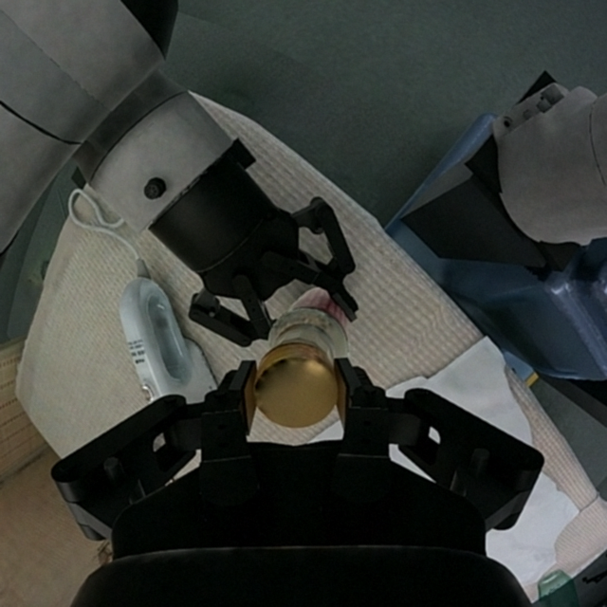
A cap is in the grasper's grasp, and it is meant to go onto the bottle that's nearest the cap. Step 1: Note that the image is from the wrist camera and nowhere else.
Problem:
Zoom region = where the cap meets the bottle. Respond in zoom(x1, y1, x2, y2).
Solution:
zoom(250, 320, 390, 460)
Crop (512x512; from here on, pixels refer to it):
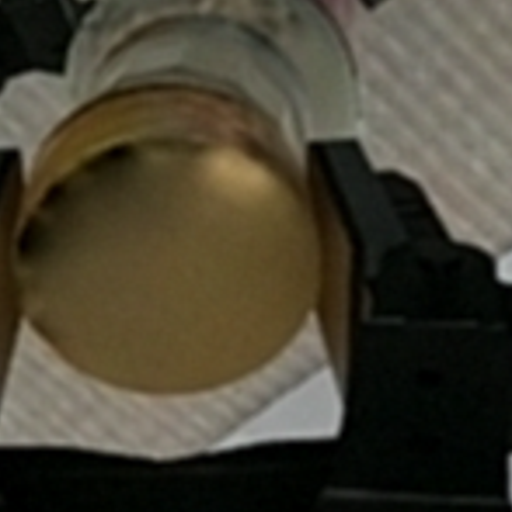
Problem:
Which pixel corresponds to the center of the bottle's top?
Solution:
(176, 176)
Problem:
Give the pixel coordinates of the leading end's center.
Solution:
(166, 211)
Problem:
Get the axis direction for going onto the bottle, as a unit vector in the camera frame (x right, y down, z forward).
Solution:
[0.12, -0.16, 0.98]
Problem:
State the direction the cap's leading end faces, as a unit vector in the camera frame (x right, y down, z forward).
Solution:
[-0.02, -0.26, 0.96]
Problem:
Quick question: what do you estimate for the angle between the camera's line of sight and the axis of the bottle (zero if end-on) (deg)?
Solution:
23°
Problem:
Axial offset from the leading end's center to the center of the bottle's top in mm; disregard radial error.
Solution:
8.1 mm
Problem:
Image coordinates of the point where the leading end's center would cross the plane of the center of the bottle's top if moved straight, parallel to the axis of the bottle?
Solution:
(174, 191)
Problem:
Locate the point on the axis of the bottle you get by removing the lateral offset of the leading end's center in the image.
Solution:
(168, 197)
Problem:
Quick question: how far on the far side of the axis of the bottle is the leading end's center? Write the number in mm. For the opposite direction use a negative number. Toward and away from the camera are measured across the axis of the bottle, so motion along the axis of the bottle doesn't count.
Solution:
2.3
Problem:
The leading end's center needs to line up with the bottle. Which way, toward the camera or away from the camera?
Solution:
toward
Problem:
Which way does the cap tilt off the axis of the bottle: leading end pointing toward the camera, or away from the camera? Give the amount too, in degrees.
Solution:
toward, 3°
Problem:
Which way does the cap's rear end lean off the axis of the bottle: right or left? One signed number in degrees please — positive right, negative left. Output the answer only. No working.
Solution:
10
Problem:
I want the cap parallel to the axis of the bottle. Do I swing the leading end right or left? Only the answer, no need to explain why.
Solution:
right
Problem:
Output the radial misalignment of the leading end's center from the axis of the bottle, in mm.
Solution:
2.4 mm
